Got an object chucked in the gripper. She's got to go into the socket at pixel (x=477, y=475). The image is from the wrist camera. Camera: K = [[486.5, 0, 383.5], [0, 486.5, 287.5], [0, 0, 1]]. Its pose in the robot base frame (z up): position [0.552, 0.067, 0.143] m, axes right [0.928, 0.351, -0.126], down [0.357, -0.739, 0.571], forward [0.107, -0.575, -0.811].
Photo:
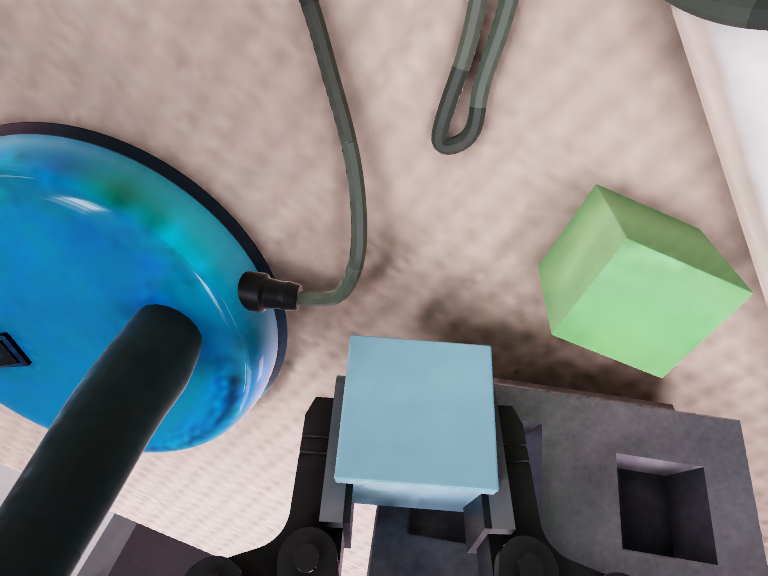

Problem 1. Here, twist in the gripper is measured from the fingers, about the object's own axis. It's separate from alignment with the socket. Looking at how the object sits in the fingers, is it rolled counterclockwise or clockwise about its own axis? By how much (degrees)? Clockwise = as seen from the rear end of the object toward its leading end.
2° clockwise
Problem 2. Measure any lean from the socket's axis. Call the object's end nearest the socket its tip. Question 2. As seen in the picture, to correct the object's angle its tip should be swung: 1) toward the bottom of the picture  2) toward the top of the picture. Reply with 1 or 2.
2
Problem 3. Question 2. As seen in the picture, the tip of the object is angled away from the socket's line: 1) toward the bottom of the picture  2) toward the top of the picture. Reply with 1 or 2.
1
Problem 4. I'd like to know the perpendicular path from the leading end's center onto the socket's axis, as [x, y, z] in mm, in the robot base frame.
[21.4, 3.8, 4.5]
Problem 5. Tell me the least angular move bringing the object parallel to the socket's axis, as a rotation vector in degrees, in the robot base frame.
[3, 0, 1]
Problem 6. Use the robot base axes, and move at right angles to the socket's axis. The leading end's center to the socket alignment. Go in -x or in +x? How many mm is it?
21 mm +x
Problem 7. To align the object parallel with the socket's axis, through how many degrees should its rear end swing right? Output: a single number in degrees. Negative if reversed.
-2
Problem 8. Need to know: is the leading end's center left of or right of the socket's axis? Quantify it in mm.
21 mm left
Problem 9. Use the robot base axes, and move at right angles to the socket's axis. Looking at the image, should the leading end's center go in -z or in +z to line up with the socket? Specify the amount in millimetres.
5 mm +z
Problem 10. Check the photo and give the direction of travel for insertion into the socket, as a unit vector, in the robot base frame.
[0.25, -0.86, -0.45]
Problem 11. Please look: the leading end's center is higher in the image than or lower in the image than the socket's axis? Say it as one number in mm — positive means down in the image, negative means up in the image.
-8
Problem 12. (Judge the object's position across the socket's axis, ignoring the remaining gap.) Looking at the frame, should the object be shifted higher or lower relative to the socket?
Lower
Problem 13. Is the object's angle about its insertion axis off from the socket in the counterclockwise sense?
Yes.
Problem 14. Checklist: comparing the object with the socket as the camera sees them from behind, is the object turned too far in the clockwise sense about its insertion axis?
No
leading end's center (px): (407, 444)
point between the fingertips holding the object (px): (411, 415)
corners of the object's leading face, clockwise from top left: (353, 383), (466, 392), (468, 512), (341, 502)
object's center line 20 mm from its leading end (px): (414, 426)
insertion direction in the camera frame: [-0.02, 0.47, 0.88]
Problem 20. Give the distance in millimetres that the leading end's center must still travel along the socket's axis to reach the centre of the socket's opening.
Hard to tell from nearly end-on: roughly 0 to 16 mm. A look from the side would settle it.
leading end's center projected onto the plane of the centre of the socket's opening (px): (406, 446)
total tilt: 3°
